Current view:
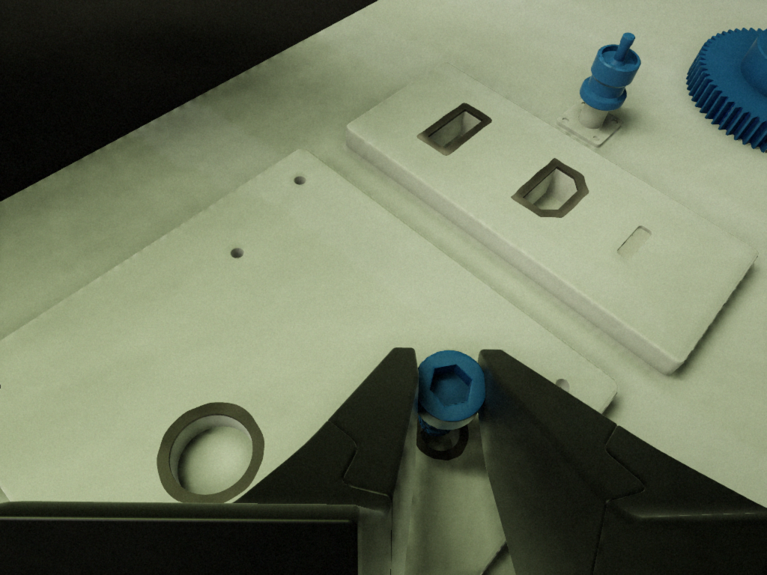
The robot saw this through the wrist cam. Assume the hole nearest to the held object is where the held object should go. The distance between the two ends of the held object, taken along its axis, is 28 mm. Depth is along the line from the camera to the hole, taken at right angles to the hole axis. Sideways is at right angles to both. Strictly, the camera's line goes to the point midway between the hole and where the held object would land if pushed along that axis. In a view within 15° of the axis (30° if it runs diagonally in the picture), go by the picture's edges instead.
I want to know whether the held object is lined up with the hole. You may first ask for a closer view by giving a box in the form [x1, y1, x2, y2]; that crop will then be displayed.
[370, 300, 530, 460]
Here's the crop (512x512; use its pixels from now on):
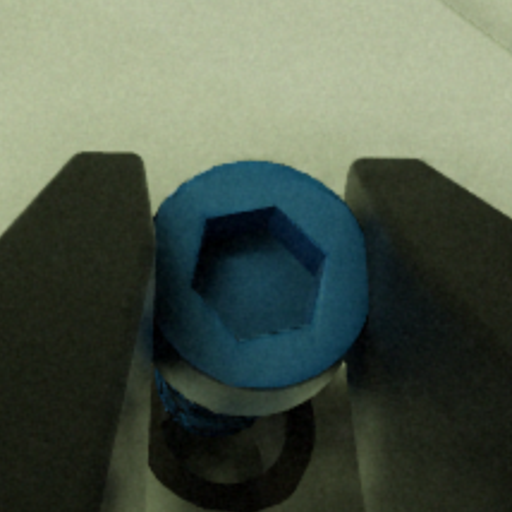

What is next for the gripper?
Swing the held object's rear end 10° away from the viewer, pivoting on its leading end. Shift the held object 1.8 mm to the right and 1.9 mm toward the viewer. Then push it straight in.
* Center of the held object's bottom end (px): (213, 375)
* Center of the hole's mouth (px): (223, 420)
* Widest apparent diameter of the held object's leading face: 124 px
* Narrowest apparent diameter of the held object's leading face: 118 px
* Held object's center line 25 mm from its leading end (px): (252, 285)
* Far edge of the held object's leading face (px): (236, 320)
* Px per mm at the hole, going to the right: 14.8
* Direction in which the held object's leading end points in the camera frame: [0.00, 0.41, 0.91]
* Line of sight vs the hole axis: 22°
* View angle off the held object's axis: 13°
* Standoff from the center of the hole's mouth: 2.0 mm
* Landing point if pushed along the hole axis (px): (209, 385)
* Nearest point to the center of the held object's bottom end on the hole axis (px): (228, 410)
